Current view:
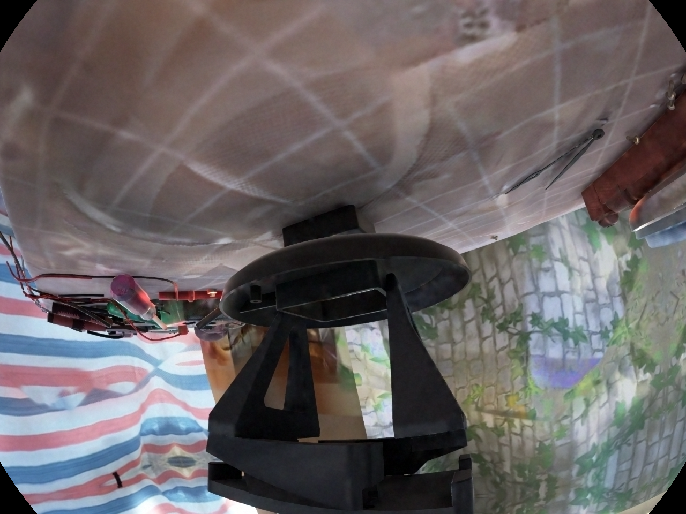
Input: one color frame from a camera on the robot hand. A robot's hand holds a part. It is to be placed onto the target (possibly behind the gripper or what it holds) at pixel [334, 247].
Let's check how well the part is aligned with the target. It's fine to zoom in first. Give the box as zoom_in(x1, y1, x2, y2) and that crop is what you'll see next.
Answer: zoom_in(150, 30, 530, 410)
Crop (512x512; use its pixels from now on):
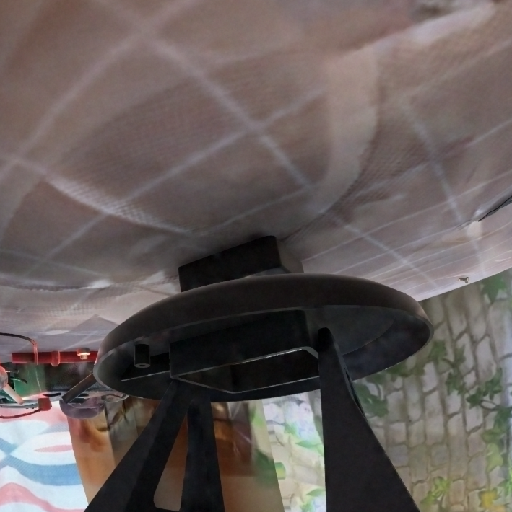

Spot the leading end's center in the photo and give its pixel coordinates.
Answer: [256, 342]

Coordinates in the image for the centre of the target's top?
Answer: [248, 292]

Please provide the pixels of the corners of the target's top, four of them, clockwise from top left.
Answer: [177, 297], [280, 264], [310, 288], [226, 312]

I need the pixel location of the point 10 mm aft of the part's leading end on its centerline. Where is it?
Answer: [259, 366]

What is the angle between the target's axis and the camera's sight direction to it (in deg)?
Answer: 74

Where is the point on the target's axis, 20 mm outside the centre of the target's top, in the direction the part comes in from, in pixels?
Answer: [257, 336]

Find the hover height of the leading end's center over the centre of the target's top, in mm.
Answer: 24.5

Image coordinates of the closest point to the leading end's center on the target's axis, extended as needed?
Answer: [259, 346]

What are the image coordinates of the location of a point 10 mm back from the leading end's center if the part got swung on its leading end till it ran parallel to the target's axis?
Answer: [261, 366]

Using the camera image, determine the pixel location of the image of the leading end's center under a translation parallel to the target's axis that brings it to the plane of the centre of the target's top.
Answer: [245, 284]

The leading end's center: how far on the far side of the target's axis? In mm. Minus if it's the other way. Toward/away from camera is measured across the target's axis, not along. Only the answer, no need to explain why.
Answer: -13.2

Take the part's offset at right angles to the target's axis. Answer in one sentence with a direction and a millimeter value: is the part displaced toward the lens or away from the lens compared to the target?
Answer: It is displaced 13.2 mm toward the lens.

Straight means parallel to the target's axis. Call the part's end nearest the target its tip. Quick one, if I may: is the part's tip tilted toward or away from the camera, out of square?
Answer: Away

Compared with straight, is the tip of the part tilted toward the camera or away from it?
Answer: The tip is tilted 9° away from the camera.

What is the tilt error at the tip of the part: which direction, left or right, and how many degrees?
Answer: Right, 4°

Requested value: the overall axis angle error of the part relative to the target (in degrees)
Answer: 10
